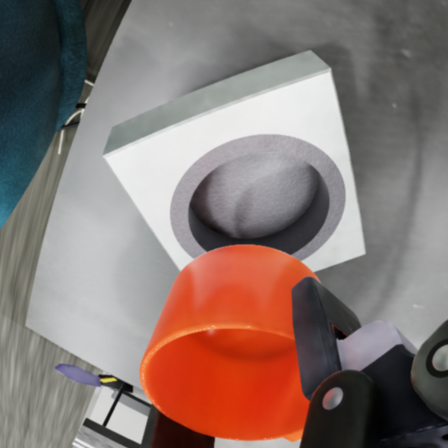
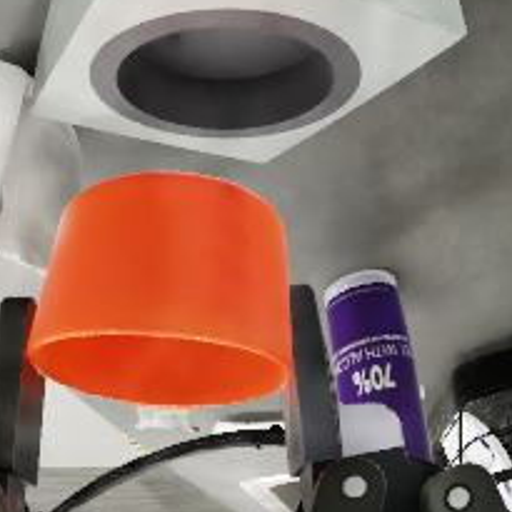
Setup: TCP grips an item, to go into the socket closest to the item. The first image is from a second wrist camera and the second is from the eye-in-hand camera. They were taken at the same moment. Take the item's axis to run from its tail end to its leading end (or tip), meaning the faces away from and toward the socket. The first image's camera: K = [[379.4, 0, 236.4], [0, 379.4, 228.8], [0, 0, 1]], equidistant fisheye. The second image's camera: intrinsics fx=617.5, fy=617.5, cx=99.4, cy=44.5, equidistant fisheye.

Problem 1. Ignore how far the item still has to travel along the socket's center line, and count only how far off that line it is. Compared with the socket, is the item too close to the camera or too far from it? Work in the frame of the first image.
Too far

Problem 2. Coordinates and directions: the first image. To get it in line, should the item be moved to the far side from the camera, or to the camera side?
To the camera side, 4.2 mm.

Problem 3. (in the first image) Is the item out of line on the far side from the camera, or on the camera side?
On the far side from the camera, 4.2 mm.

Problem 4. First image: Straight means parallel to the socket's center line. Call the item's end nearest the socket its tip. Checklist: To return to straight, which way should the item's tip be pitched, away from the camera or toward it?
The tip should be pitched 12.6° toward the camera.

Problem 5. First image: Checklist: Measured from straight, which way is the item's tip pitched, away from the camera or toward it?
The tip is pitched 12.6° away from the camera.

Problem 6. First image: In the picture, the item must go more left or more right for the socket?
More right

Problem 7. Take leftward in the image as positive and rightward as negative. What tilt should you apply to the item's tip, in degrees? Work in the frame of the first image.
9.2°
